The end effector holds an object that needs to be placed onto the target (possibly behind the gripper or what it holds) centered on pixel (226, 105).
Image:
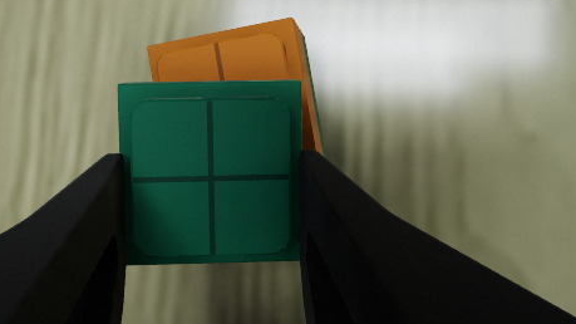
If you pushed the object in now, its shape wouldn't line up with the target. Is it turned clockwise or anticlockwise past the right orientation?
It's turned clockwise past it.
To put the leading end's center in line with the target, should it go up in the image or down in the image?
up
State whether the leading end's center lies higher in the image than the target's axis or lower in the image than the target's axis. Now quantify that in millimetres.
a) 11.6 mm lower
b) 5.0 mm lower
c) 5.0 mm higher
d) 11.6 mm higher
a
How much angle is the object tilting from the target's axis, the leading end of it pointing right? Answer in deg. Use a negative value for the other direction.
-12
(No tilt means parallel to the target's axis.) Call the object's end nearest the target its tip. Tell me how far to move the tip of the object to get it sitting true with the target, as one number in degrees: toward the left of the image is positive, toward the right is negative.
-12°
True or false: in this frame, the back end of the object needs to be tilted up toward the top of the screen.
True
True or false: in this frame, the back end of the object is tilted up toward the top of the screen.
False
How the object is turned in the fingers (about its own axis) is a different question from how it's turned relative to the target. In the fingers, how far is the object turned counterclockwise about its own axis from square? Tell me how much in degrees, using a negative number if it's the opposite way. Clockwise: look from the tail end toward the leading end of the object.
0
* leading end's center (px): [212, 166]
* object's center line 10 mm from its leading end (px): [211, 174]
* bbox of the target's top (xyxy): [152, 27, 303, 182]
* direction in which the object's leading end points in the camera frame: [-0.04, -0.07, 1.00]
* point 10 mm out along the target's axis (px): [216, 103]
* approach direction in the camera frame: [0.16, 0.02, 0.99]
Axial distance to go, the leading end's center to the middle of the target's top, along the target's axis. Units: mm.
Hard to tell when looking along the axis: about 0 to 16 mm. A side view would settle it.
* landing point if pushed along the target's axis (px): [223, 163]
